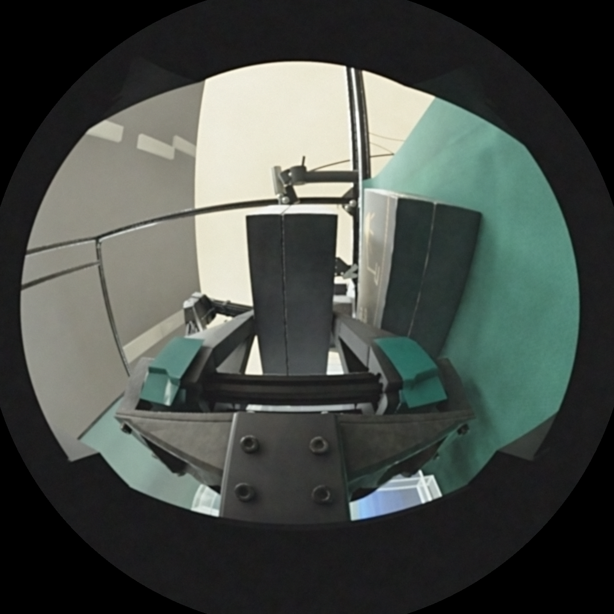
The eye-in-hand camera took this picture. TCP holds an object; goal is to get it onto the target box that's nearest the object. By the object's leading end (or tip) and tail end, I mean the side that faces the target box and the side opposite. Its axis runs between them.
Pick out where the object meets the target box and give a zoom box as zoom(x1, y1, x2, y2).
zoom(130, 90, 490, 450)
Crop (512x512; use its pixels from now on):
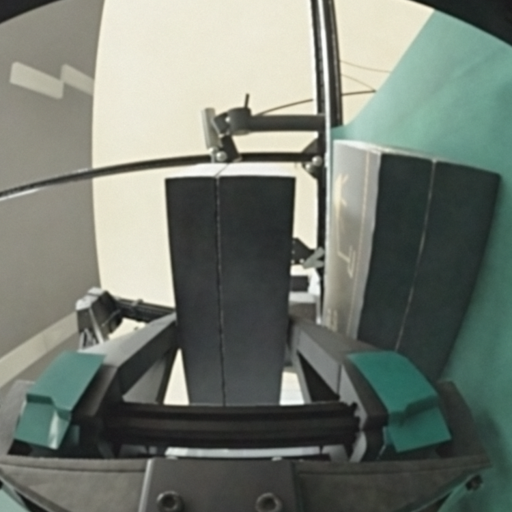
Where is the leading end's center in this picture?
(279, 291)
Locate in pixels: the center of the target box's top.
(339, 281)
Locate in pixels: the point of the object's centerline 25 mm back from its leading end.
(237, 291)
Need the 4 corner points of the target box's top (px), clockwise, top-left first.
(333, 139), (377, 151), (331, 432), (320, 336)
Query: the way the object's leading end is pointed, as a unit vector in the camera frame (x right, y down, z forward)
[1.00, 0.01, 0.01]
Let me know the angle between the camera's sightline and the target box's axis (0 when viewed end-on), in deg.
79
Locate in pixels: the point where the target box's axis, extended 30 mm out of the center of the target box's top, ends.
(282, 280)
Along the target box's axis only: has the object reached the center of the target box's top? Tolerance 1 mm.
No
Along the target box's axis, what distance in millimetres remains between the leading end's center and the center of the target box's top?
32 mm
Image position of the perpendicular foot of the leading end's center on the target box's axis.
(279, 279)
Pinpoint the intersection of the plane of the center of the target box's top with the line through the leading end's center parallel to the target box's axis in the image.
(332, 292)
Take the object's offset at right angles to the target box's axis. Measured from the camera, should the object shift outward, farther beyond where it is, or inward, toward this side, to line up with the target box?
Inward
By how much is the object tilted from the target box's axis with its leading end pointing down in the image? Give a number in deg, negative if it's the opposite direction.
0
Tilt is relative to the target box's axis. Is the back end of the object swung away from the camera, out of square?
No
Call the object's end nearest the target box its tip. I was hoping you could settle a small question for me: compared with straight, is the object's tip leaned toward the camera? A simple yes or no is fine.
No
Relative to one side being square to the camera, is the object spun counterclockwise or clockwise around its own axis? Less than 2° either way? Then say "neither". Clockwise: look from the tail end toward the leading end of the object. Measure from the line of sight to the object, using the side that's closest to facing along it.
Clockwise
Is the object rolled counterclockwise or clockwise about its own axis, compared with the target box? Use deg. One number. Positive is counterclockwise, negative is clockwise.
4
